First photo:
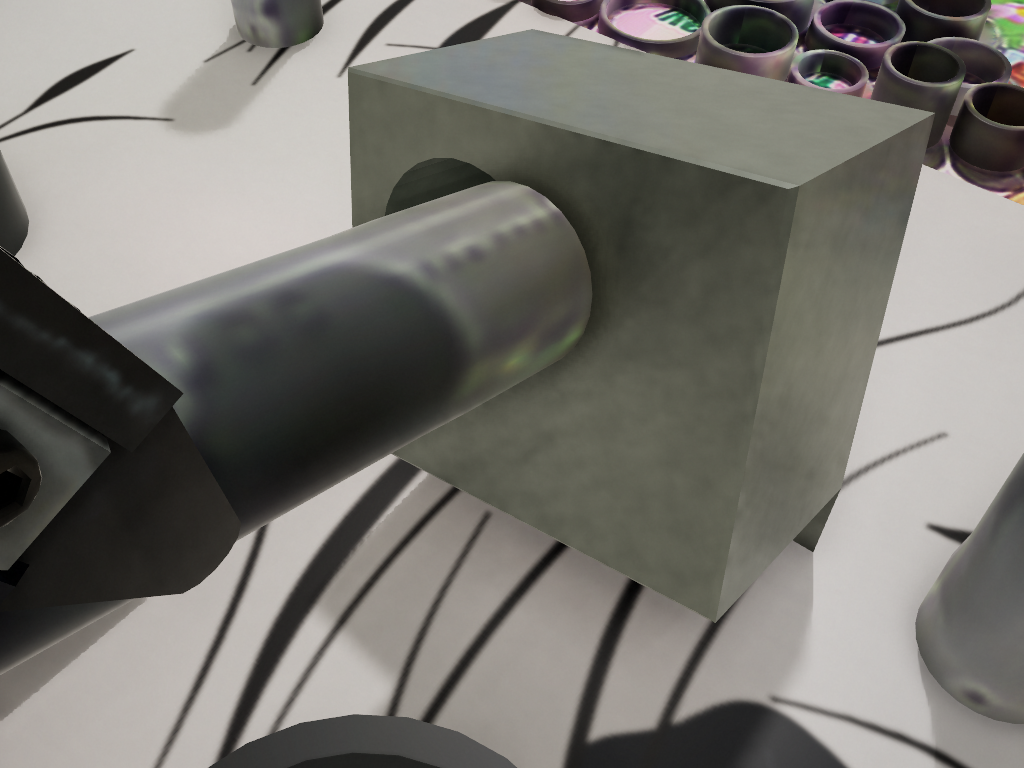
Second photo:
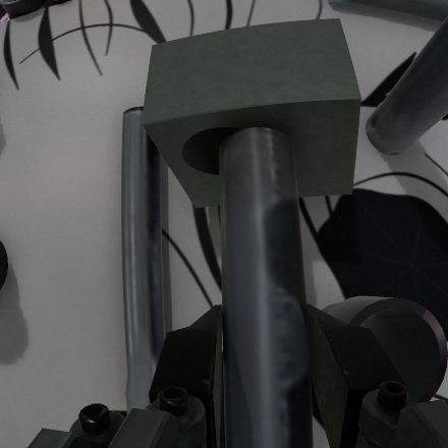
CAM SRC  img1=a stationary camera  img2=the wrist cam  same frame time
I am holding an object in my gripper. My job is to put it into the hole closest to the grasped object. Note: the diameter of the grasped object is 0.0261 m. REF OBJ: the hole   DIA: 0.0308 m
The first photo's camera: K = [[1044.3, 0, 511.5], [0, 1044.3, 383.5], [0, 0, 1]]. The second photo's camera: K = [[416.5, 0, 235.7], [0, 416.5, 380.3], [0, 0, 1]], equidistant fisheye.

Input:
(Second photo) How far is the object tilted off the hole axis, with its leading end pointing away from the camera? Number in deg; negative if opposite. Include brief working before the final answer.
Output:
Leading end at [256, 150]
50 mm back along its center line: [263, 278]
If it were straight, that would be at [262, 279]
The difference has a component of 1.2 px toward the camera
At about 1.04 px/mm, that's 1.2 / 1.04 = 1.2 mm
Its tail end leans asin(1.2 / 50) = 1° that way, so its leading end points away from the camera
=> 1
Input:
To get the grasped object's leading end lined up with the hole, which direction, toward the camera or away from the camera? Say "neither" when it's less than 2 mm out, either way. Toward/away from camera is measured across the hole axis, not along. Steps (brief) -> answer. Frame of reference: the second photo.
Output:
The second photo: leading end at [256, 150], hole at [224, 152]
The first photo: leading end at [513, 275], hole at [459, 263]
Let g be the gap along the axis, d the offset away from the second photo's camera, and s the offset to the right in the second photo
s ≈ 11.6 mm
In the second photo it looks -1.0 mm out along the axis: 0.8 g + 0.59 d - 0.03 s = -1.0
In the first photo it looks 4.5 mm across the axis (down is positive): 0.73 d + 0.69 s = 4.5
Solving: g = 2.7 mm, d = -4.8 mm
=> Away
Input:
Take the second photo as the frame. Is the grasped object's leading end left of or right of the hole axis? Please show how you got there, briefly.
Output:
Leading end at [256, 150], hole at [224, 152]
Gap along the axis ≈ 2.6 mm
Pushed straight in, it lands at [255, 144]
Its miss has a component of 32.0 px right
Scale that way ≈ 2.77 px/mm
Offset = 32.0 / 2.77 = 11.6 mm
=> Right
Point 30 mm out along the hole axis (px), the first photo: [303, 330]
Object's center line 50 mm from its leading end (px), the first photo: [217, 407]
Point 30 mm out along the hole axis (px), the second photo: [225, 222]
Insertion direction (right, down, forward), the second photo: [-0.02, -1.00, 0.09]
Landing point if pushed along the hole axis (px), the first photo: [525, 270]
